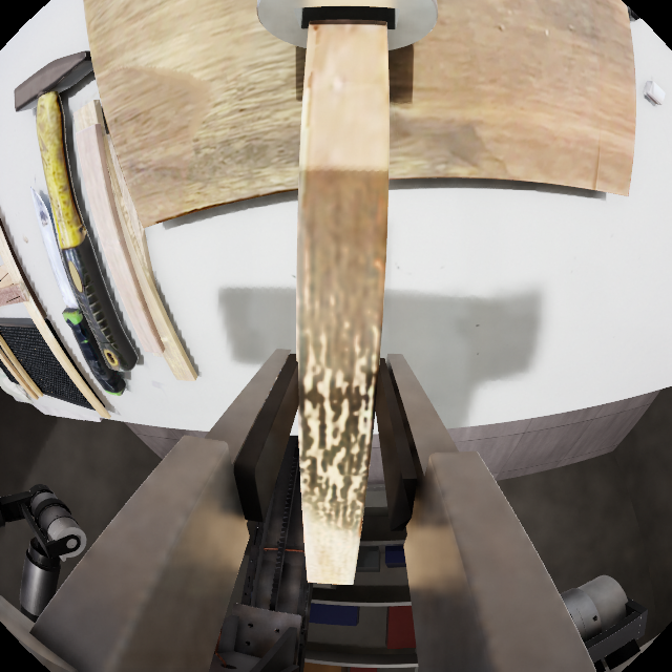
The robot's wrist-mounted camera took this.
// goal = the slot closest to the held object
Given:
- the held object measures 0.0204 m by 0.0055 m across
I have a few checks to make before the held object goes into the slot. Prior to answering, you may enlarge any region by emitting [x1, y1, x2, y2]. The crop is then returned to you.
[230, 0, 540, 310]
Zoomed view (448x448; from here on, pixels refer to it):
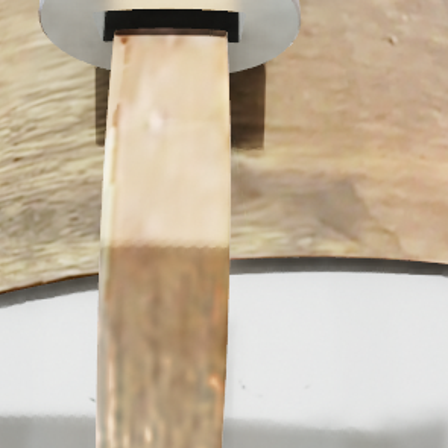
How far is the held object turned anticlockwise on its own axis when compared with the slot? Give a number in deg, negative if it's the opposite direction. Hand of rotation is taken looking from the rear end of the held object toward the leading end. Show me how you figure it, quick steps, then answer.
Across its leading end, its midline runs from (115, 37) to (225, 38)
Matched to the slot, that would run from (116, 37) to (225, 37)
So it's rolled about 1° clockwise
Final answer: -1
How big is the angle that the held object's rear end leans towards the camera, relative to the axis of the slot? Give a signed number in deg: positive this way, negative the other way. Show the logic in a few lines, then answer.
If it were straight, the held object would be seen about 55° from end-on
It's seen about 47° from end-on
Its rear end leans 55 - 47 = 8° nearer to the camera, so its leading end points further from the camera
Final answer: +8
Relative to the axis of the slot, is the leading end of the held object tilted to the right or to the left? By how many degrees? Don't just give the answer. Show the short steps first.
Leading end at (170, 35)
50 mm back along its center line: (164, 266)
If it were straight, that would be at (163, 272)
The difference has a component of 0.7 px to the right
At about 5.98 px/mm, that's 0.7 / 5.98 = 0.1 mm
Its rear end leans asin(0.1 / 50) = 0° that way
Final answer: 0°
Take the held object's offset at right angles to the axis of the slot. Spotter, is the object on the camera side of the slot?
No
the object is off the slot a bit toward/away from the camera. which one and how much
away, 3.6 mm
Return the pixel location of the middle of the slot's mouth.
(169, 24)
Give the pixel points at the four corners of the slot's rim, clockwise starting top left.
(91, 12), (246, 12), (239, 43), (102, 42)
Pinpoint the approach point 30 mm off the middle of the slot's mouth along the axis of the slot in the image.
(165, 158)
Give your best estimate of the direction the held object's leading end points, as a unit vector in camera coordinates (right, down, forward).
[0.03, -0.96, -0.28]
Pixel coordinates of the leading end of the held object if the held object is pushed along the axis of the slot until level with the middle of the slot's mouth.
(170, 34)
